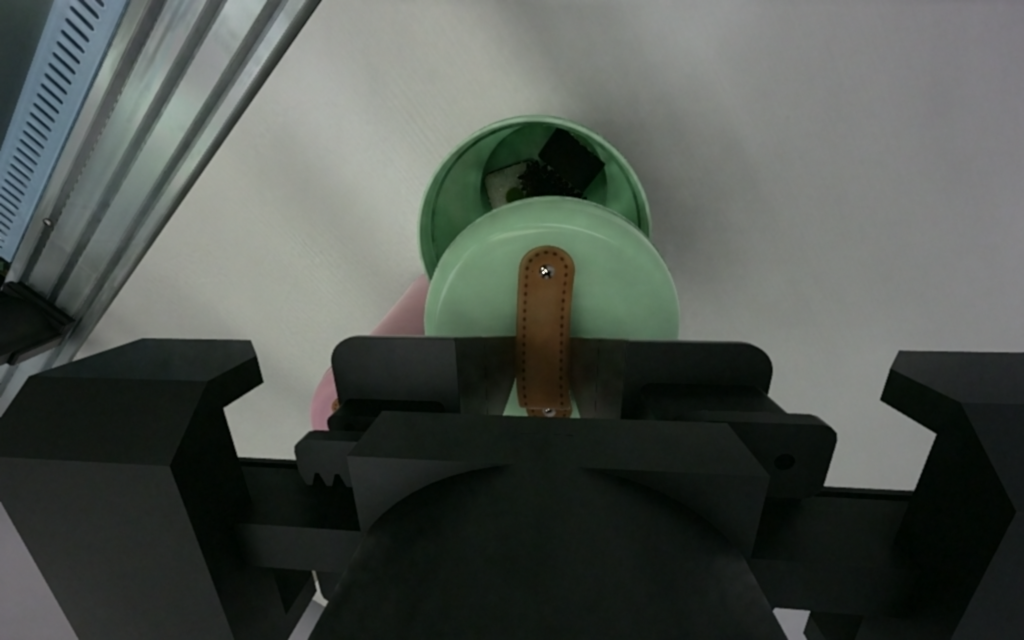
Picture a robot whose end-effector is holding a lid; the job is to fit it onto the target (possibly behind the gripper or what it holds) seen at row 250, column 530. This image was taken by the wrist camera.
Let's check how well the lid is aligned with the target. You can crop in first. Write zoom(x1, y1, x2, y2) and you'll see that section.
zoom(260, 0, 770, 510)
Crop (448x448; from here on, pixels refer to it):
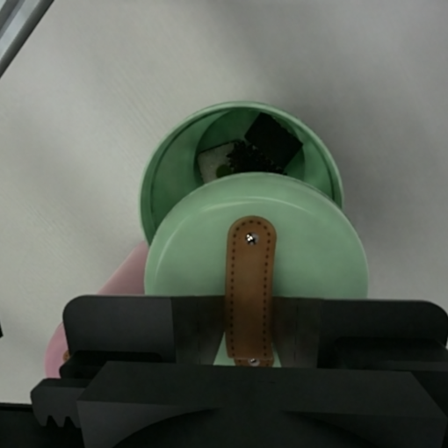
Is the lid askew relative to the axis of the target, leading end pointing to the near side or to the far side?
far side
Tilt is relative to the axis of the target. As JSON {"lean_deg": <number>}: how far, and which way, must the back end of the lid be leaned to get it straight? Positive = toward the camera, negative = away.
{"lean_deg": -3}
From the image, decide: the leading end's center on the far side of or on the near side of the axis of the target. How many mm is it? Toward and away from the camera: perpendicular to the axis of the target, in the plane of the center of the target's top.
far side, 31.3 mm
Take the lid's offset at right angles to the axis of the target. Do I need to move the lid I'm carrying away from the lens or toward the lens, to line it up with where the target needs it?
I need to move it toward the lens.
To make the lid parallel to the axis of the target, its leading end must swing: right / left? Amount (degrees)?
right, 1 deg
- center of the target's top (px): (237, 220)
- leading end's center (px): (252, 283)
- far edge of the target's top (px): (229, 306)
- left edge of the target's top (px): (137, 210)
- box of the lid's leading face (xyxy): [149, 172, 362, 366]
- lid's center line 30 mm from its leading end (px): (253, 312)
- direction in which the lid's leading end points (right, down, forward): [0.09, -0.43, 0.90]
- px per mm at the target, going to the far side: 1.9
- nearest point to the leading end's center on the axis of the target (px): (236, 224)
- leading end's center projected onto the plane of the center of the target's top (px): (253, 276)
